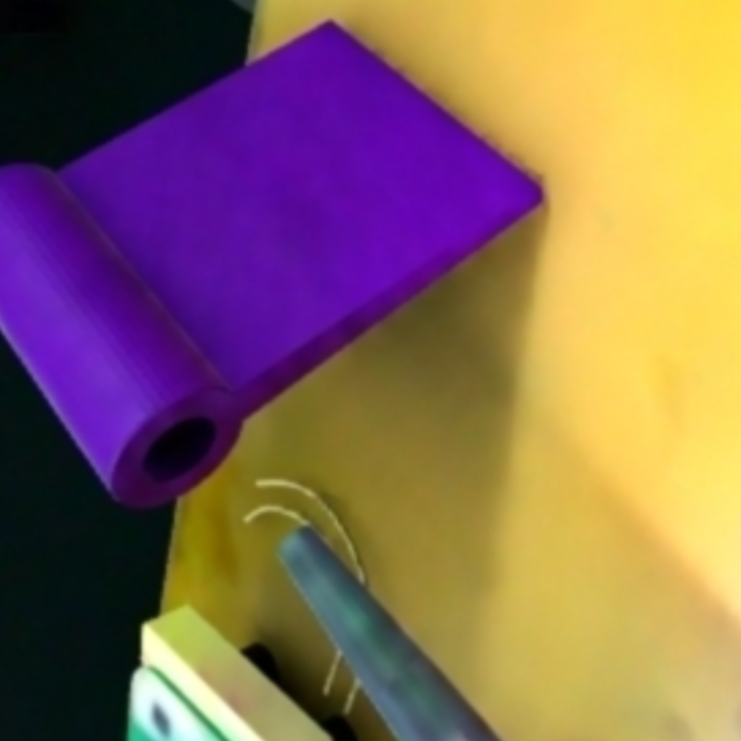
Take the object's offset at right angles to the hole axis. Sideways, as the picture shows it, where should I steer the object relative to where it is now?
Further left

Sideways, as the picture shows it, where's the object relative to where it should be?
Too far right

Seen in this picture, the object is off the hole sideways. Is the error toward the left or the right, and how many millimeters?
Toward the right, 4.4 mm

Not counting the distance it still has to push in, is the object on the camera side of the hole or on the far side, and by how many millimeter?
On the camera side, 1.3 mm.

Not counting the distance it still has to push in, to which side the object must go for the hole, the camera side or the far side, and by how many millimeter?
To the far side, 1.3 mm.

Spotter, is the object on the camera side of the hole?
Yes

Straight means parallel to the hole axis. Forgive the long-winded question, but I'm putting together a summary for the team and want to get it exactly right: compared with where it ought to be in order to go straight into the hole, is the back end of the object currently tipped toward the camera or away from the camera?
Away

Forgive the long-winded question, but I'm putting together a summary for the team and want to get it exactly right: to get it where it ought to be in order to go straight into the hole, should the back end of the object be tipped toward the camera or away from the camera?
Toward
